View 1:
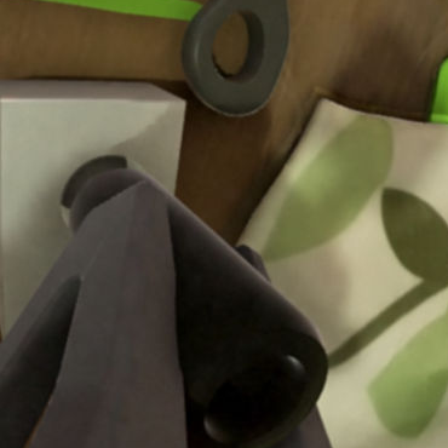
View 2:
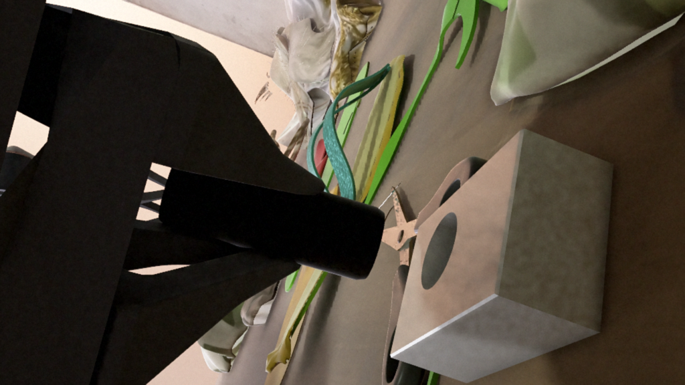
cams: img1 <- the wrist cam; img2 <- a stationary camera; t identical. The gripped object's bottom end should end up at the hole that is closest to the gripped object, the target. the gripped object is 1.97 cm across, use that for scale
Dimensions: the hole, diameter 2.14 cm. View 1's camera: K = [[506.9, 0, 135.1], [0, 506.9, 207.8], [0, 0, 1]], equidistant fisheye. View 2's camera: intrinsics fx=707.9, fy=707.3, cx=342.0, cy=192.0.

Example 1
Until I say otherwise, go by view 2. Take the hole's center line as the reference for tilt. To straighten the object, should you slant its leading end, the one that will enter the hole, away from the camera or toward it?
away
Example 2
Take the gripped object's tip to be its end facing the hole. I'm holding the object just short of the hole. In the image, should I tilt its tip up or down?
Down
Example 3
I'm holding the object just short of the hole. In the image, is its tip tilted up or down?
Up
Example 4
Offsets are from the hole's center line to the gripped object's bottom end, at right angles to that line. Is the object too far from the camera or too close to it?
Too far from the camera, by 2.2 mm.
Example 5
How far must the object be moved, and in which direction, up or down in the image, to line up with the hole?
4.6 mm up
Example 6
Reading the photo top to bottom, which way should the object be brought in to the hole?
Toward the top
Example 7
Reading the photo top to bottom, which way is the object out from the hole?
Toward the bottom
